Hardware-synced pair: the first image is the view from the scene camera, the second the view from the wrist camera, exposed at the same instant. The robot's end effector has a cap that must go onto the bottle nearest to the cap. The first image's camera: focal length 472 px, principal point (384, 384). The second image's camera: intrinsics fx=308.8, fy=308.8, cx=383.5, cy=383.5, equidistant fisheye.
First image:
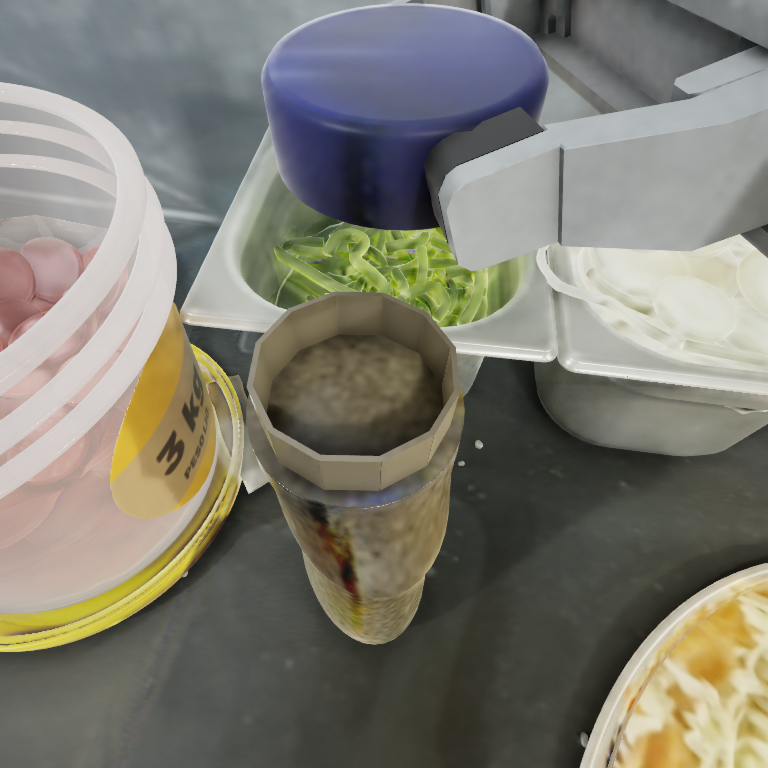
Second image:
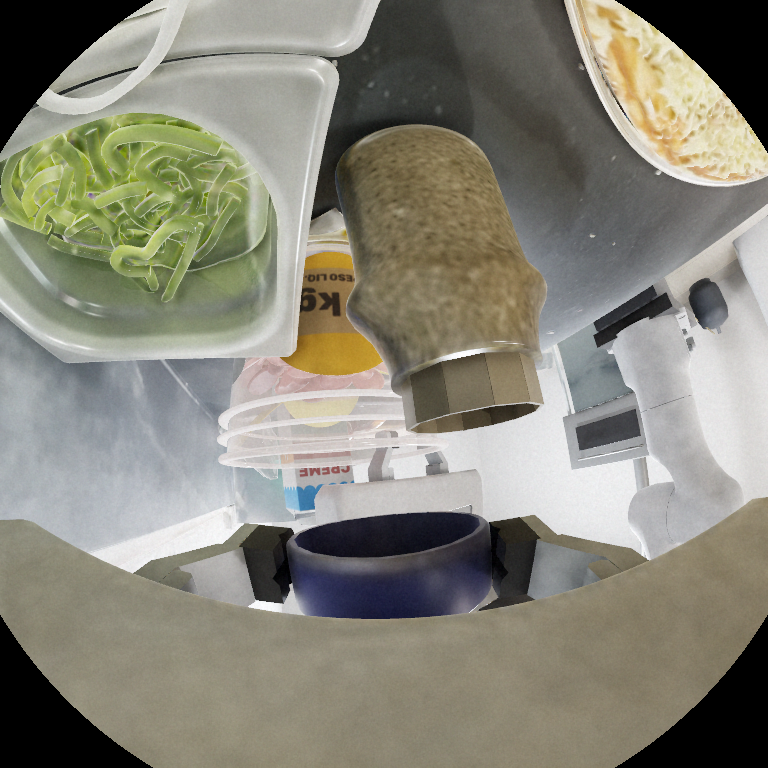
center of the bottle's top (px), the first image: (354, 366)
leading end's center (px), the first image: (402, 153)
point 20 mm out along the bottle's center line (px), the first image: (352, 308)
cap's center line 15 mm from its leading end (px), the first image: (403, 82)
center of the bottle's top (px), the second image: (476, 420)
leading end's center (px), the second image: (387, 529)
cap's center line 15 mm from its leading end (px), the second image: (392, 577)
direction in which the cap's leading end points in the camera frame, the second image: [-0.10, -0.96, 0.25]
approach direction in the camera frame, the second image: [-0.11, -0.95, 0.29]
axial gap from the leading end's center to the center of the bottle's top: 31.0 mm
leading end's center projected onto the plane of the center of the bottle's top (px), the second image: (375, 424)
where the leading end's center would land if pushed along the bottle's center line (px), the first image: (395, 258)

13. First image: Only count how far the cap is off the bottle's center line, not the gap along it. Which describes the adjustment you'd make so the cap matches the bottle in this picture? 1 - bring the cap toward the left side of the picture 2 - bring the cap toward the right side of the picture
1

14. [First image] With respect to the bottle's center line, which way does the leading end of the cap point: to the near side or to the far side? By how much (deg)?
0 degrees

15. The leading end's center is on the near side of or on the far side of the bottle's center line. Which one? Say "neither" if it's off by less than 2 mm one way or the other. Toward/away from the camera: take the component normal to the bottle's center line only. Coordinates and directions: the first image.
far side

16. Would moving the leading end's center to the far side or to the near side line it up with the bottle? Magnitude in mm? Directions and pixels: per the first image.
38.4 mm to the near side
